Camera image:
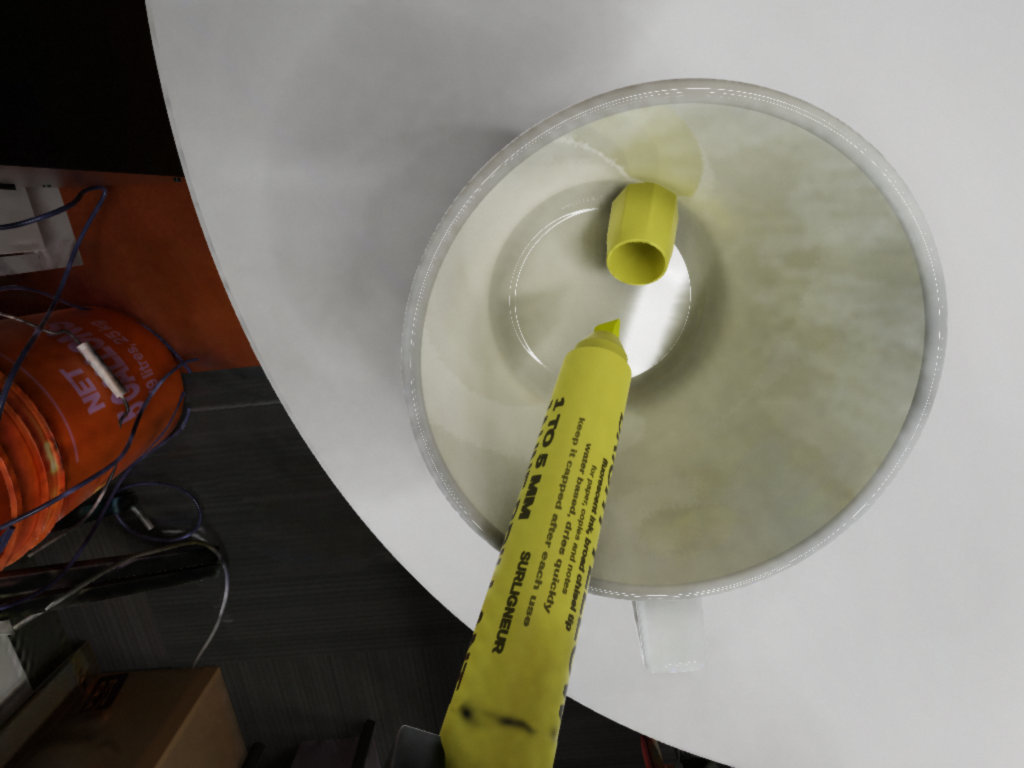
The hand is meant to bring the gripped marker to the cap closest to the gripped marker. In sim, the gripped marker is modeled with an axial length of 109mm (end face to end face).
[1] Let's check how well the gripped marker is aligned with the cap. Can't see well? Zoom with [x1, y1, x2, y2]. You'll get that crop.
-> [500, 180, 770, 450]
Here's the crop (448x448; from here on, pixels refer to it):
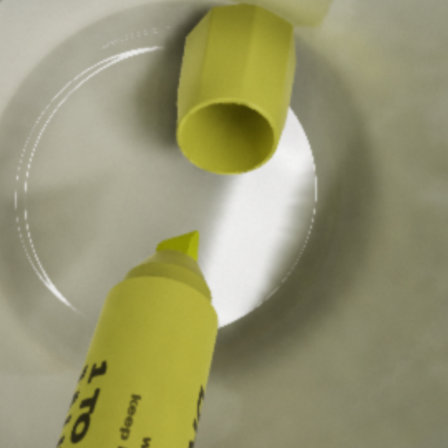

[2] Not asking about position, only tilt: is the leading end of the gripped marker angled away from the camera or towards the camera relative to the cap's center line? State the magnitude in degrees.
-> away, 1 deg

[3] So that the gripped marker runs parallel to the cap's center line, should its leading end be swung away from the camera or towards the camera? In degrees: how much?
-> towards, 1 deg

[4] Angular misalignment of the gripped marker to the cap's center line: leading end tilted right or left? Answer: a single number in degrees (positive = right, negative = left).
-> 3
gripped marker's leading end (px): (186, 232)
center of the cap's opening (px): (227, 138)
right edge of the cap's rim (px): (274, 144)
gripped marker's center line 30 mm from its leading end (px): (142, 397)
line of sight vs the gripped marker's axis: 47 deg
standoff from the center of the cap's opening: 21 mm
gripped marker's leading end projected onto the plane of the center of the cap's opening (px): (203, 135)
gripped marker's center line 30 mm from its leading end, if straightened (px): (155, 402)
